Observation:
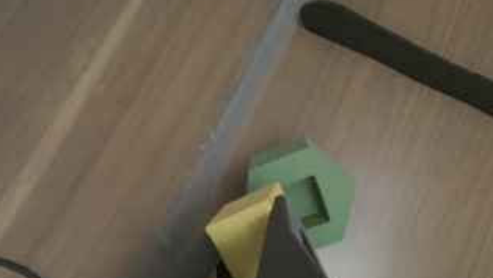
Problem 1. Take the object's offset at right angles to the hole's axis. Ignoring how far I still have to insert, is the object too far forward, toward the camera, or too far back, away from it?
It's too far forward.

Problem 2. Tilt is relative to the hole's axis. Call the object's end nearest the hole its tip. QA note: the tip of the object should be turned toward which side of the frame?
Left

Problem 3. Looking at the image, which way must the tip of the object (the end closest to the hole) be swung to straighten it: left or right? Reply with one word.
left

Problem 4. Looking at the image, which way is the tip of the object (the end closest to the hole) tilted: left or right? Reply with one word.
right

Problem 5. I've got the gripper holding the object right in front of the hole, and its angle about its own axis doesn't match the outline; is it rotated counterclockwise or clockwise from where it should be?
It's rotated 6° counterclockwise from where it should be.

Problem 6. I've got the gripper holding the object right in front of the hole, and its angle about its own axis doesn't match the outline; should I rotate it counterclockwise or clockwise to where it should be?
Rotate it 6° clockwise.

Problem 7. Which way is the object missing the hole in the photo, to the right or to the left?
It's missing it to the left.

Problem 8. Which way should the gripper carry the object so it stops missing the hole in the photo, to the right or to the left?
It should carry it to the right.

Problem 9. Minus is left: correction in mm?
16 mm

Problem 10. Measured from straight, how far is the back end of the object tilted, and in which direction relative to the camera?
5°, toward the camera

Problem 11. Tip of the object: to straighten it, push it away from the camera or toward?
Toward

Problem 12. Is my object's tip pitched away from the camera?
Yes.
